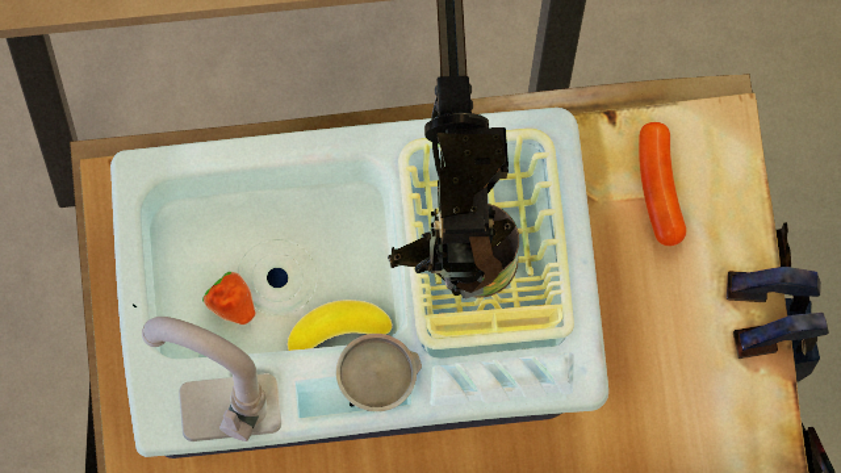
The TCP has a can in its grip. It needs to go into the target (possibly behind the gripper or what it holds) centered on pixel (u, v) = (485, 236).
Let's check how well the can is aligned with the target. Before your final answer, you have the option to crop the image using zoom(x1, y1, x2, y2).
zoom(280, 83, 670, 473)
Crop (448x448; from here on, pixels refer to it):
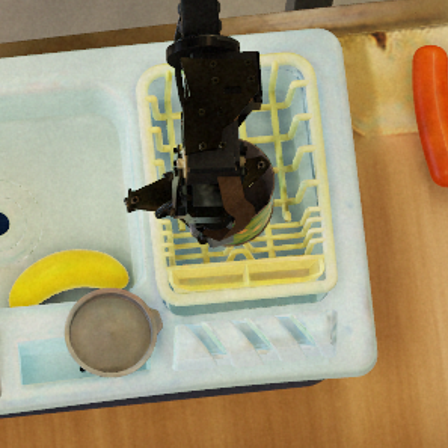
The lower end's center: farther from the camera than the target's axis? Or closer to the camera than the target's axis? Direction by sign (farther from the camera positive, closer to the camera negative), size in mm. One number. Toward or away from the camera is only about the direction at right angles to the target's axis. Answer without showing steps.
-21
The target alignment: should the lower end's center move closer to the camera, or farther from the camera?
farther
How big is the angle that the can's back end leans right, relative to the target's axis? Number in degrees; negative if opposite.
0
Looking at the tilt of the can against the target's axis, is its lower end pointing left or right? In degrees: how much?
0°
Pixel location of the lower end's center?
[227, 202]
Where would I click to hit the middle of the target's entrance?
[236, 176]
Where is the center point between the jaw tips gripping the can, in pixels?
[189, 193]
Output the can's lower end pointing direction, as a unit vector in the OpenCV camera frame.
[-0.01, 0.29, 0.96]
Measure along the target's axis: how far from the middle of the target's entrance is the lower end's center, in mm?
Can't tell exactly from this far: roughly 0 to 234 mm. A closer look would help.
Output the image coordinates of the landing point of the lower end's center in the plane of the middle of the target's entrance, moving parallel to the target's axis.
[227, 203]
